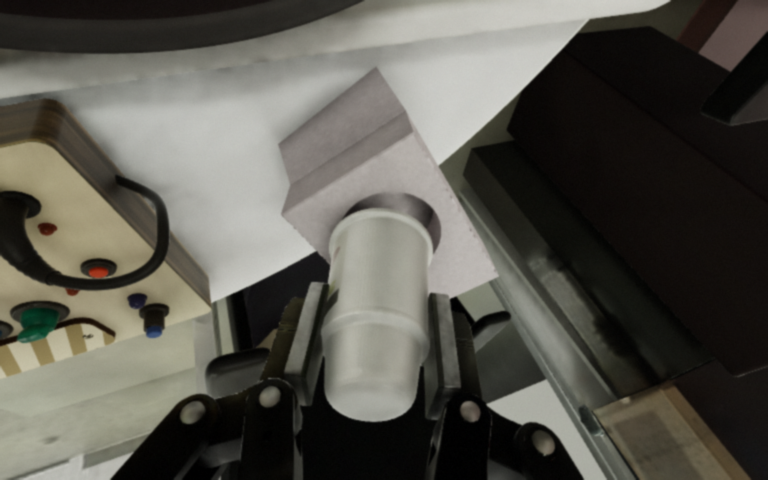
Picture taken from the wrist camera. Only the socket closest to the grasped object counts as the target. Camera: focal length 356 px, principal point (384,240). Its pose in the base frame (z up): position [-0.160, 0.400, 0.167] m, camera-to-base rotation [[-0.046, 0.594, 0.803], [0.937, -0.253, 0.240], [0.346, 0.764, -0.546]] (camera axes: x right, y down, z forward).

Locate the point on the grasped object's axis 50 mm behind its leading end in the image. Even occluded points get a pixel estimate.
(373,345)
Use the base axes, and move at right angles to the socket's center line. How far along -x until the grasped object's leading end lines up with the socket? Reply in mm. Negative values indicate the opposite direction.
2.2
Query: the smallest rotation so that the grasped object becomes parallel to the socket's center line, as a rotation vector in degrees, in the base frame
[-6, -3, -3]
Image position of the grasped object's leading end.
(381,249)
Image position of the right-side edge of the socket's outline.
(441,231)
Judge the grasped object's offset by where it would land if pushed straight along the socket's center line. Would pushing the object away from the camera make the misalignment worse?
Yes
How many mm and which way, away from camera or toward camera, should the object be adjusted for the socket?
1.8 mm toward the camera.
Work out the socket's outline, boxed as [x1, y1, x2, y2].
[338, 191, 441, 275]
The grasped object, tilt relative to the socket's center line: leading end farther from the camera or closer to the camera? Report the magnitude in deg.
Closer, 3 degrees
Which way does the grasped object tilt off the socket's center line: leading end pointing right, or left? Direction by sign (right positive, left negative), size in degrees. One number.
6
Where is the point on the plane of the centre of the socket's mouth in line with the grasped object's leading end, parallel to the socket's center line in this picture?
(380,241)
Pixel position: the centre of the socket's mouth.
(390,237)
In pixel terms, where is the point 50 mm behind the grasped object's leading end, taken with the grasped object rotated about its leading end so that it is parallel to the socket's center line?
(388,340)
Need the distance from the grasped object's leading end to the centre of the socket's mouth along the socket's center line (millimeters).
6.2 mm
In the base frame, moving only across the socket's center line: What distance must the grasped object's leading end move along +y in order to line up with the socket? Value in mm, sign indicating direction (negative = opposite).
4.5
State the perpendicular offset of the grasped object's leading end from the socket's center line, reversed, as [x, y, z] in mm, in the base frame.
[-2.2, 4.5, 0.7]
